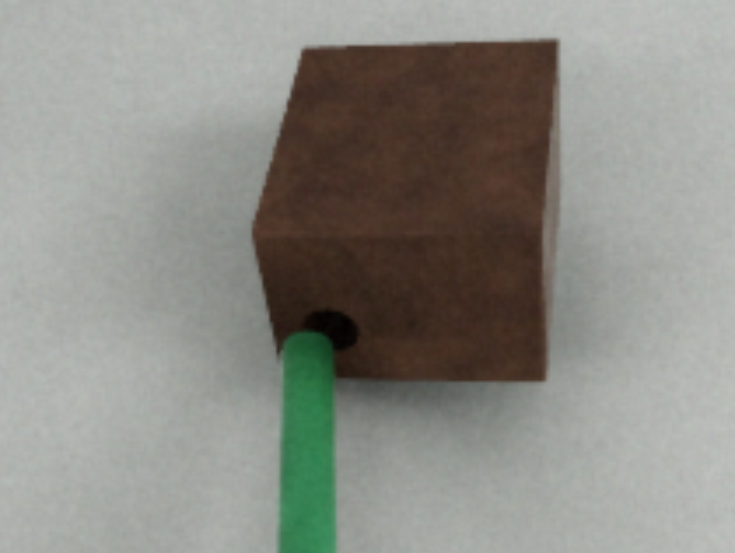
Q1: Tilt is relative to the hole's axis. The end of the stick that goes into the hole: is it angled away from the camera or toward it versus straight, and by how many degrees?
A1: Away from the camera, 8.3°
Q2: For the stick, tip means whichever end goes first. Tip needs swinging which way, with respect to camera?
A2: Toward the camera.
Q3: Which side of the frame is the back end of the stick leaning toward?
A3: Right
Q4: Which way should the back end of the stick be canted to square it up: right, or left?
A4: It should be canted left.
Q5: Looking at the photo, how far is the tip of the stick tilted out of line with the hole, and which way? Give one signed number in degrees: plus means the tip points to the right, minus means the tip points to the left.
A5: -8.0°
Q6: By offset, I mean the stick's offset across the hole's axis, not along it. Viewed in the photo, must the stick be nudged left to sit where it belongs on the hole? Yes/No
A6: No
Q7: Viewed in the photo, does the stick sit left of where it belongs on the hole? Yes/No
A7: Yes
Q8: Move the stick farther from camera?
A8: No
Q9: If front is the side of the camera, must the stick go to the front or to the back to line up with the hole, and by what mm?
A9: To the front, 4 mm.
